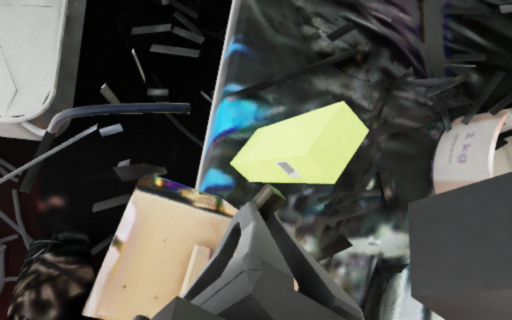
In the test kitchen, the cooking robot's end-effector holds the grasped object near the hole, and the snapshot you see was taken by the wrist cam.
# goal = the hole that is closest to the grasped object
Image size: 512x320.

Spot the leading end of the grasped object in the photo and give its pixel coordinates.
[276, 191]
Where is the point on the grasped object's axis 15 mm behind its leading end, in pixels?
[259, 210]
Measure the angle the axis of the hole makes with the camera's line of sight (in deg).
69 degrees
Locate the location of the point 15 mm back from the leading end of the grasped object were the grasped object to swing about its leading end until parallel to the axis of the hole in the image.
[260, 212]
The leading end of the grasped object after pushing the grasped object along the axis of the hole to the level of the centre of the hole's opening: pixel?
[291, 169]
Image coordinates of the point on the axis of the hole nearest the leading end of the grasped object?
[272, 190]
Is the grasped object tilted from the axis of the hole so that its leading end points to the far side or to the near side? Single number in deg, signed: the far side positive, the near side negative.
-27
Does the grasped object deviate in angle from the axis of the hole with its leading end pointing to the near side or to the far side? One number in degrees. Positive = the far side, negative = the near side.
-27
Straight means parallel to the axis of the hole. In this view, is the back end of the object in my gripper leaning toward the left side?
Yes
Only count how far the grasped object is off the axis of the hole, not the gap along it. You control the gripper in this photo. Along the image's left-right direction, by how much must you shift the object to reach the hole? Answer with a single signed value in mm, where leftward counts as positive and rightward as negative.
+1.8 mm
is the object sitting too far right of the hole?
yes
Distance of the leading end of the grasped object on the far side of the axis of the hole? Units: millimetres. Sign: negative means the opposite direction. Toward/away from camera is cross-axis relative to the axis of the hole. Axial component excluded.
-3.3
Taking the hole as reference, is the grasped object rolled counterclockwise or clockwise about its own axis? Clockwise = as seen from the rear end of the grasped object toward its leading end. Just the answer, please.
Clockwise
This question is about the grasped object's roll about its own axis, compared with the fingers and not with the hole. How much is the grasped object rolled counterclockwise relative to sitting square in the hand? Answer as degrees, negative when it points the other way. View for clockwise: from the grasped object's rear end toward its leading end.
-14
